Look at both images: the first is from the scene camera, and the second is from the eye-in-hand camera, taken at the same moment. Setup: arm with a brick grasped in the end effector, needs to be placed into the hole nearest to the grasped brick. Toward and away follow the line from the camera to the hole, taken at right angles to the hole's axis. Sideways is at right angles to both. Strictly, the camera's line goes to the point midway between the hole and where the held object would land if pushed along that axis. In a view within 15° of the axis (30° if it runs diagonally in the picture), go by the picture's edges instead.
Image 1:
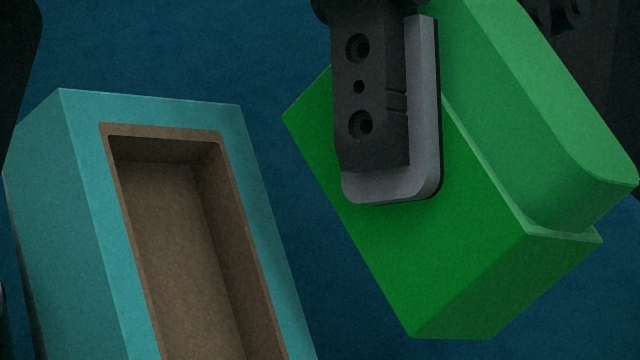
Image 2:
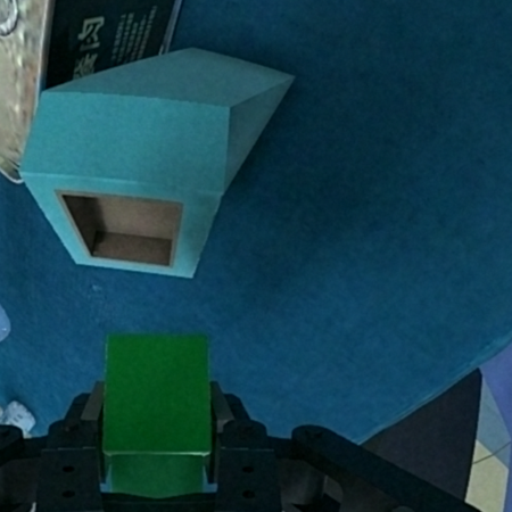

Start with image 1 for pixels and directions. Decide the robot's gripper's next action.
Swing the brick's back end 9° down in the image and 12° closer to the camera, pivoting on its leading end. Move the brick 17.3 mm up in the image and 11.1 mm closer to the camera. Then guide it straight in.
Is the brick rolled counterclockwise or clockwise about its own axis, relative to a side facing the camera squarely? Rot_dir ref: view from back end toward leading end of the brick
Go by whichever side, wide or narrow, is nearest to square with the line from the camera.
clockwise
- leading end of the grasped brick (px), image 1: [384, 227]
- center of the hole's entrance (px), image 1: [199, 261]
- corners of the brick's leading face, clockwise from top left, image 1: [279, 115], [362, 131], [490, 341], [409, 339]
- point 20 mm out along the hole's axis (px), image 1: [251, 225]
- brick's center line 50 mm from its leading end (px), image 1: [540, 79]
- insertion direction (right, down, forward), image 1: [-0.63, 0.45, 0.63]
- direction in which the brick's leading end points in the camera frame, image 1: [-0.63, 0.63, 0.44]
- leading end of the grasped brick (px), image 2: [156, 361]
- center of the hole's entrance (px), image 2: [125, 236]
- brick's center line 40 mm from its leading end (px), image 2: [156, 470]
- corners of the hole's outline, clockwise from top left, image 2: [60, 194], [177, 206], [169, 266], [91, 256]
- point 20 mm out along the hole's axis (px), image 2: [116, 289]
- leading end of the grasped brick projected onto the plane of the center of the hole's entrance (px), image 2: [171, 251]
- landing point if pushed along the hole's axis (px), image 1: [267, 303]
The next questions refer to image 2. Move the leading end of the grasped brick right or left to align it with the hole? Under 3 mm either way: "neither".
left
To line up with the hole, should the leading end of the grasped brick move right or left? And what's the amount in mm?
left, 17.9 mm
